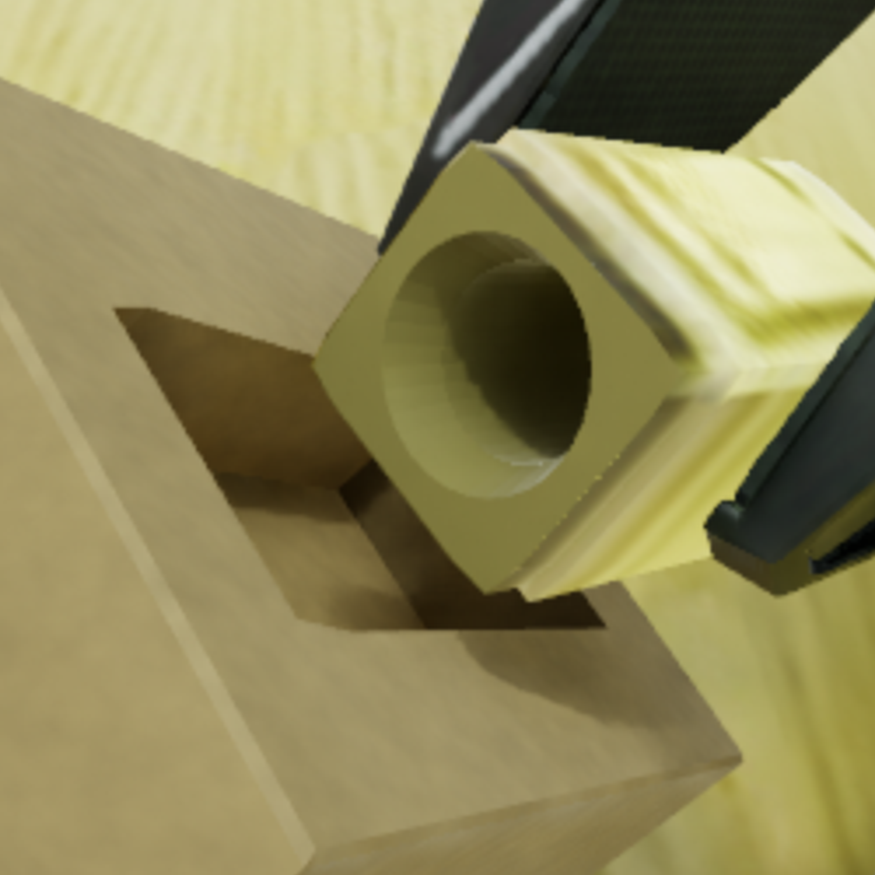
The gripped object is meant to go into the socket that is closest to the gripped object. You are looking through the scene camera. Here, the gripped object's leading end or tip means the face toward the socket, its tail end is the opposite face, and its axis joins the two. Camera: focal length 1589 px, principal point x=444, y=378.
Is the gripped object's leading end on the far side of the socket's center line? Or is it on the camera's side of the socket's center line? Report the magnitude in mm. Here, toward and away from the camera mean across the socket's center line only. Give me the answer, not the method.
Far side, 8 mm
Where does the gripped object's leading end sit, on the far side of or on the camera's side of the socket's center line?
Far side
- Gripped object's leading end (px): x=574, y=458
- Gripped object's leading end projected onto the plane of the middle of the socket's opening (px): x=486, y=534
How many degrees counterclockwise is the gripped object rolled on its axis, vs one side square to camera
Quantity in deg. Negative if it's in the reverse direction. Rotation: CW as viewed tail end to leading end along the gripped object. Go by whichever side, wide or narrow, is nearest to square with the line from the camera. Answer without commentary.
-23
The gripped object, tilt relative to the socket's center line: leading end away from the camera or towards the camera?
Away
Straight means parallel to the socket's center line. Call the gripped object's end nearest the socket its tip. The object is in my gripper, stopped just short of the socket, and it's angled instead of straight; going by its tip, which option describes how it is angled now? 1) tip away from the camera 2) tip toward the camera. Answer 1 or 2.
1
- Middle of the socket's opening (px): x=388, y=484
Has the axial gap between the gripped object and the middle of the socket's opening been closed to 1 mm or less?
No
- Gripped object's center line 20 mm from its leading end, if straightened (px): x=792, y=272
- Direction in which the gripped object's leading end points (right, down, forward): [-0.52, 0.71, 0.47]
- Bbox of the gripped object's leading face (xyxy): [296, 347, 804, 617]
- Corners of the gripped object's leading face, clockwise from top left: x=296, y=363, x=635, y=347, x=804, y=537, x=487, y=617
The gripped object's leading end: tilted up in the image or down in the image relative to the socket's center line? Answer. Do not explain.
Down
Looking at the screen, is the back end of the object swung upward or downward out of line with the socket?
upward
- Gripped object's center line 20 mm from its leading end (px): x=747, y=247
